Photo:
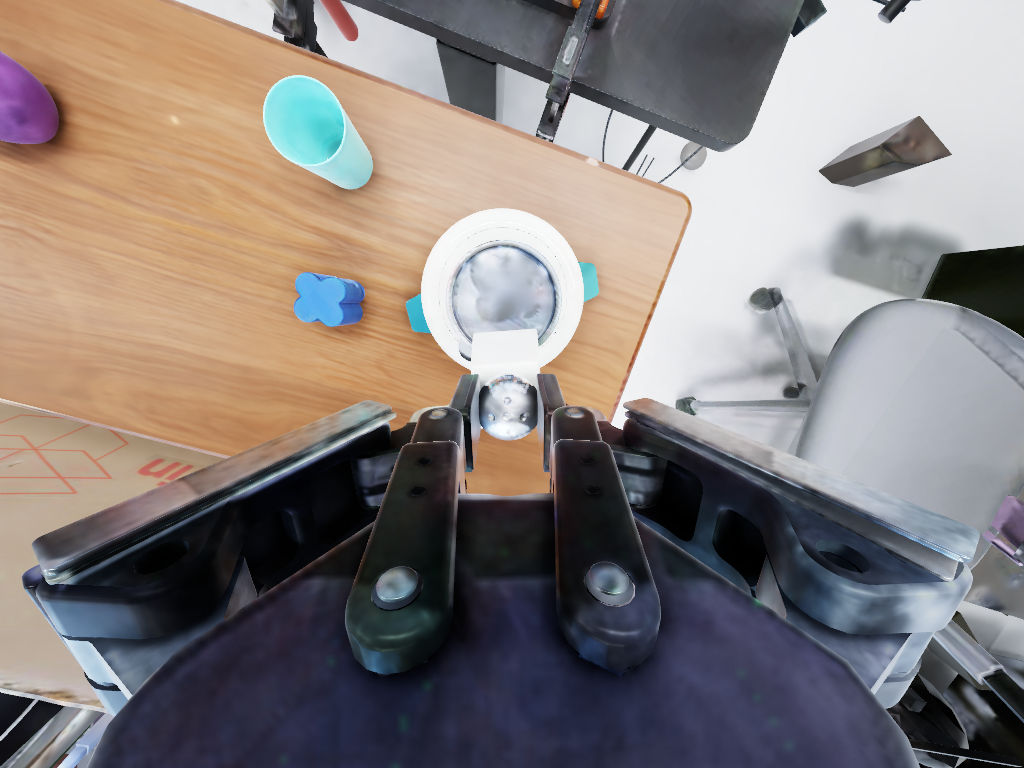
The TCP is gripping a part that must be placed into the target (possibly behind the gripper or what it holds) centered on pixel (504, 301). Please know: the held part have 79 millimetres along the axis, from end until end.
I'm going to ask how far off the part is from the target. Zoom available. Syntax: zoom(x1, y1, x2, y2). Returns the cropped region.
zoom(360, 180, 760, 580)
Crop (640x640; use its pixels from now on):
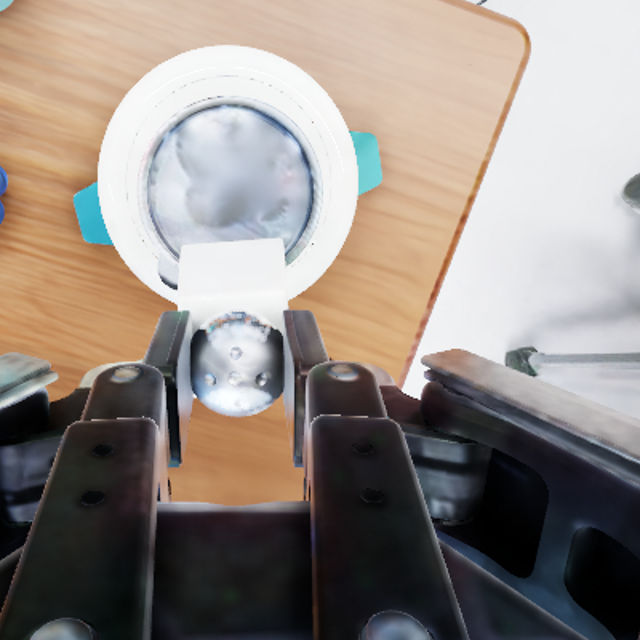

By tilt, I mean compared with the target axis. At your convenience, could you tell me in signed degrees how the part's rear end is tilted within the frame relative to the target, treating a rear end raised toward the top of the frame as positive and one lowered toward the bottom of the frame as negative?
-7°

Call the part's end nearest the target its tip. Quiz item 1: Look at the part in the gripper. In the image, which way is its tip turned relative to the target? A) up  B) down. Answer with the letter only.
A

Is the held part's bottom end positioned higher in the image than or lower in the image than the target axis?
lower

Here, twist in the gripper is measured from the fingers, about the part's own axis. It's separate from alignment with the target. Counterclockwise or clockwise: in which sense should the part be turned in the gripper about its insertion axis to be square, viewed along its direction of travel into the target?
Clockwise

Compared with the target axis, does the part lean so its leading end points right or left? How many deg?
right, 1°
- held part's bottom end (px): (235, 289)
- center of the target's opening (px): (230, 194)
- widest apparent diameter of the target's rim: 171 px
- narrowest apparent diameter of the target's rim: 166 px
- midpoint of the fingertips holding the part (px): (237, 346)
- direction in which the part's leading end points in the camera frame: [-0.02, -0.33, 0.94]
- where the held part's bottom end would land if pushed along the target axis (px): (235, 288)
